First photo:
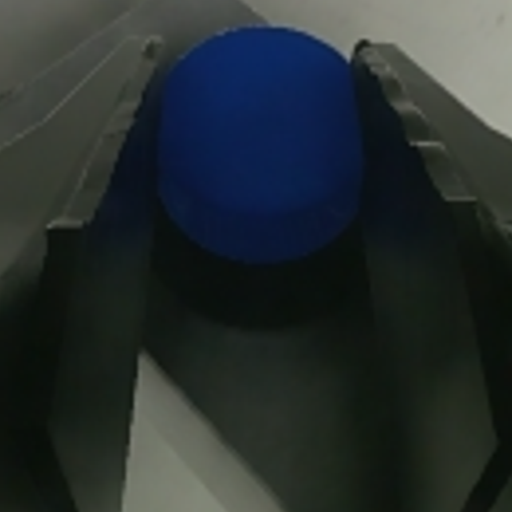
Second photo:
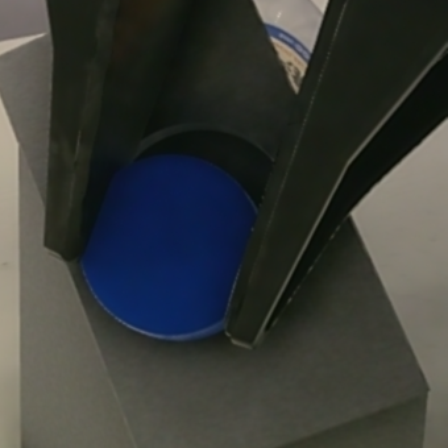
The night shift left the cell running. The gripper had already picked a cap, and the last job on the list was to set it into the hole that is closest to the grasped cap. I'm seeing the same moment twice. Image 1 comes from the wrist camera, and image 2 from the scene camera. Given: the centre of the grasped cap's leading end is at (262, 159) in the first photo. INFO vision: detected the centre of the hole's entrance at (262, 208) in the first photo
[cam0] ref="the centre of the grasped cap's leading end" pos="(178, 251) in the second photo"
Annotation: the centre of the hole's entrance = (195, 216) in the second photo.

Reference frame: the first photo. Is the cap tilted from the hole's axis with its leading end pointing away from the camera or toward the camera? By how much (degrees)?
Away, 1.0°

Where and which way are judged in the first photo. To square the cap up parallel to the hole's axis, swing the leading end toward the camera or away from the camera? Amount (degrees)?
Toward, 1.0°

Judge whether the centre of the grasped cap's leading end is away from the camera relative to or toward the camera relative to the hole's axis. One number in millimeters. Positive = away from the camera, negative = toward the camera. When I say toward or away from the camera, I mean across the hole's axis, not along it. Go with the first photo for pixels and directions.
7
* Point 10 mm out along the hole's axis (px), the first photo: (263, 169)
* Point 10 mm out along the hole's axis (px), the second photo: (187, 209)
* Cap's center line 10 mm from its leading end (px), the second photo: (169, 244)
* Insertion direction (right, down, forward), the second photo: [0.31, 0.19, 0.93]
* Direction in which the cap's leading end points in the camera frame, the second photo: [0.31, 0.21, 0.93]
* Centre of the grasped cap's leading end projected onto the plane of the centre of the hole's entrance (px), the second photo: (179, 251)
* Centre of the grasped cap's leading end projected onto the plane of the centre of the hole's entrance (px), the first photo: (262, 165)

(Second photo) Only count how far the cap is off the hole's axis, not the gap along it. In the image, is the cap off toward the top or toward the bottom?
Bottom

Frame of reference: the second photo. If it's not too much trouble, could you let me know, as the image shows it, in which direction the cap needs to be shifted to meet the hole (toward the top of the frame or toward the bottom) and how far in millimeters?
Toward the top of the frame, 6 mm
